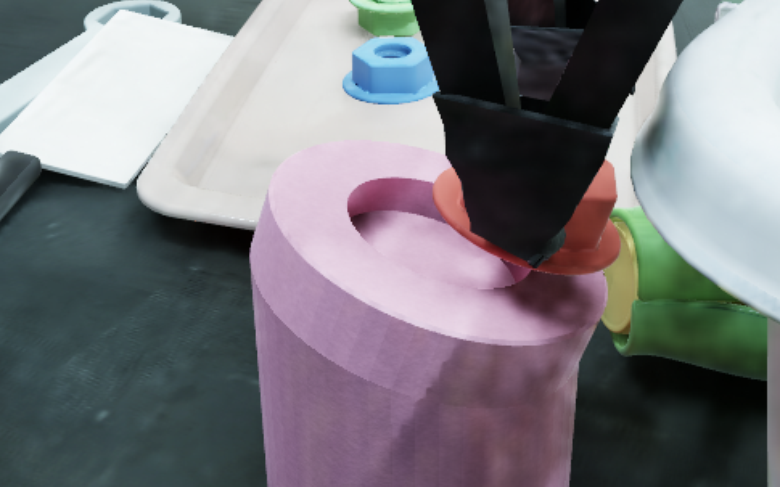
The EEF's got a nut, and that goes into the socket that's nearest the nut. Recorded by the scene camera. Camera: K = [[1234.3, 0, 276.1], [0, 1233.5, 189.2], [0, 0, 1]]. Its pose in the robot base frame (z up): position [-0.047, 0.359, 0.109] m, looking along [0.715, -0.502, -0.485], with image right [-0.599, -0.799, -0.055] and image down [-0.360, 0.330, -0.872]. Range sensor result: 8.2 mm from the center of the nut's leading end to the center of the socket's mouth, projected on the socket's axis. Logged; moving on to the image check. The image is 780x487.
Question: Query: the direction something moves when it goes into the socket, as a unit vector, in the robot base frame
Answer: [0.20, 0.24, -0.95]
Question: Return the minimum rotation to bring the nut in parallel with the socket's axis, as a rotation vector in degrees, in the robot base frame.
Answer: [1, -1, 0]
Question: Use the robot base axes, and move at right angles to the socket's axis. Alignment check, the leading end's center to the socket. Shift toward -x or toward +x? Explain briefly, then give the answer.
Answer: Move to the right ≈ -13.3 mm, along [-0.80, -0.52, -0.30]
Move further from the camera ≈ 0.1 mm, along [0.57, -0.82, -0.09]
x: -13.3 × -0.8 + 0.1 × 0.57 = 10.7 mm
=> +x
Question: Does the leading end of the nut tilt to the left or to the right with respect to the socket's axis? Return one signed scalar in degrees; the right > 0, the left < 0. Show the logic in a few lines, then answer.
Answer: Leading end at (524, 220)
10 mm back along its center line: (543, 172)
If it were straight, that would be at (544, 173)
The difference has a component of 1.6 px to the left
At about 5.85 px/mm, that's 1.6 / 5.85 = 0.3 mm
Its rear end leans asin(0.3 / 10) = 2° that way, so its leading end points to the right
=> 2
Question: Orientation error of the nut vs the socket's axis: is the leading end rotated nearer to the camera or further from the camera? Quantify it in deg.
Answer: 0 degrees
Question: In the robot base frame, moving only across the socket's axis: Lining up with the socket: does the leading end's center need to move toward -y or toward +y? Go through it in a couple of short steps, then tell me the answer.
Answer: Move to the right ≈ -13.3 mm, along [-0.80, -0.52, -0.30]
Move further from the camera ≈ 0.1 mm, along [0.57, -0.82, -0.09]
y: -13.3 × -0.52 + 0.1 × -0.82 = 6.8 mm
=> +y
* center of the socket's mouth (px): (439, 229)
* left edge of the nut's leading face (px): (432, 186)
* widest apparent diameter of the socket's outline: 196 px
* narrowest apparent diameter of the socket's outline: 92 px
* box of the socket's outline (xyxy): [346, 177, 532, 288]
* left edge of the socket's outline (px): (350, 193)
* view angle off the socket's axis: 62 degrees
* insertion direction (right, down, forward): [-0.26, 0.84, 0.48]
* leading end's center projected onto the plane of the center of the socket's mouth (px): (508, 257)
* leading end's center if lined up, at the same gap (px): (454, 192)
